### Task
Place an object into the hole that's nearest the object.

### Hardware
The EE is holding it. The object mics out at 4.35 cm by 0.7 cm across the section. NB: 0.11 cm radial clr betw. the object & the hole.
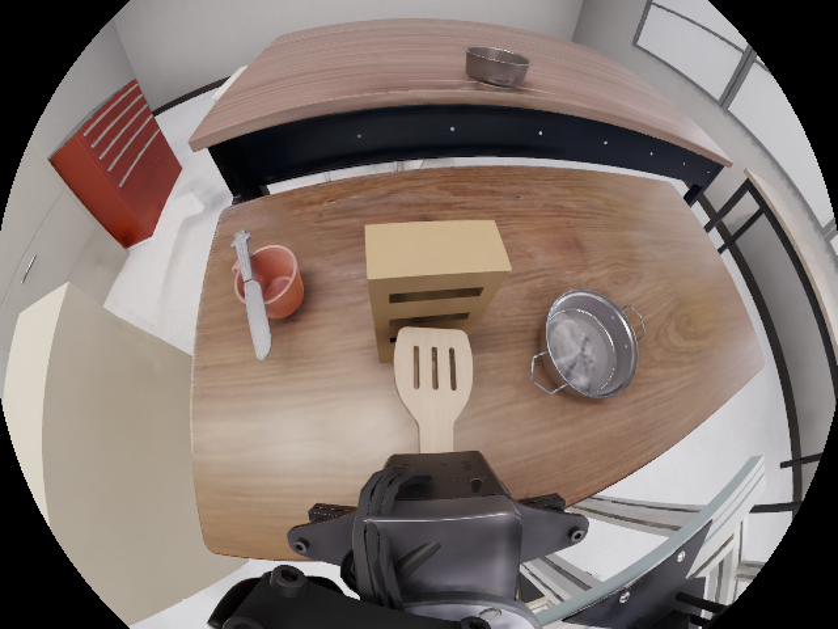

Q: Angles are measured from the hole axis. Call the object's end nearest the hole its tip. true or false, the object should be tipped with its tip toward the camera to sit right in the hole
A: true
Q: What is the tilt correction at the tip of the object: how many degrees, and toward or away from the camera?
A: 3° toward the camera
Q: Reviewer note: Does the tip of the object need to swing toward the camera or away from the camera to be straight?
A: The tip needs to swing 3° toward the camera.
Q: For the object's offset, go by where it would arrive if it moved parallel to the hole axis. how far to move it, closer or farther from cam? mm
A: closer, 6.9 mm
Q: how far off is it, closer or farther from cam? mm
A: farther, 6.9 mm
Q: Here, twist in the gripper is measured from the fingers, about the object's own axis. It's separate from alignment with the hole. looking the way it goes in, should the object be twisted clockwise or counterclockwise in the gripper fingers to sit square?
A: counterclockwise
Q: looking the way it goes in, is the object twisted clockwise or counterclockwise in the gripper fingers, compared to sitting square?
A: clockwise
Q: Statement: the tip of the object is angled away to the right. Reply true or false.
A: true
